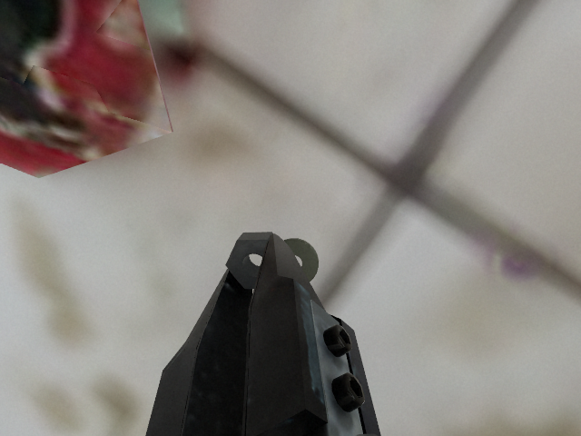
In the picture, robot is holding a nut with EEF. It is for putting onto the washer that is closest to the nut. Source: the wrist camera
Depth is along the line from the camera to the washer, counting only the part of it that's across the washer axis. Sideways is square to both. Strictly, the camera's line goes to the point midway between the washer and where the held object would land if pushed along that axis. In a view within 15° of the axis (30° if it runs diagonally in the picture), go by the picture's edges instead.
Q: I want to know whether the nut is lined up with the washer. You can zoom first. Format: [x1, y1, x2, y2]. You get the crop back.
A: [170, 160, 340, 330]
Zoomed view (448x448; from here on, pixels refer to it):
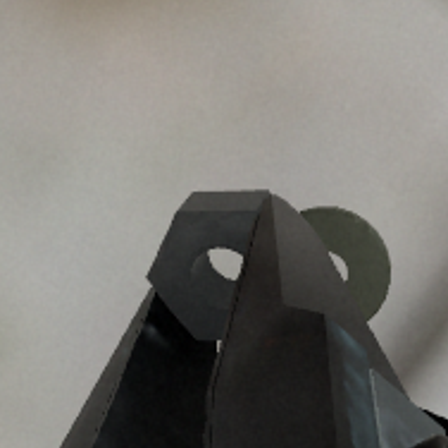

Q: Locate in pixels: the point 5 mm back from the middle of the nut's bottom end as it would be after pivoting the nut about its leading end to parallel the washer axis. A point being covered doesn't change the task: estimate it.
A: (230, 262)

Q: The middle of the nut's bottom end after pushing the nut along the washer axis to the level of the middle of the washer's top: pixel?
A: (254, 231)

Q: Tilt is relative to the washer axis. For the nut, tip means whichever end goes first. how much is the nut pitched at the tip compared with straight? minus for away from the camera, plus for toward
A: +9.0°

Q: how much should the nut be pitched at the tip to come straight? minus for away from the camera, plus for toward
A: -9.0°

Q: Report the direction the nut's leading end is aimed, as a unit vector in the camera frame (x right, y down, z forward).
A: [0.16, -0.30, 0.94]

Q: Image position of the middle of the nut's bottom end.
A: (239, 250)

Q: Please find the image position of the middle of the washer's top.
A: (325, 273)

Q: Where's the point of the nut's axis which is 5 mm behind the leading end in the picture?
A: (228, 269)

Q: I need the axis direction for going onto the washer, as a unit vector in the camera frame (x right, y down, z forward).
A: [0.12, -0.15, 0.98]

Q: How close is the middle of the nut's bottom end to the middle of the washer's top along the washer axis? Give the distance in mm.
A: 10 mm

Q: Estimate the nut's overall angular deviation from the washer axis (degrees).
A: 9.4
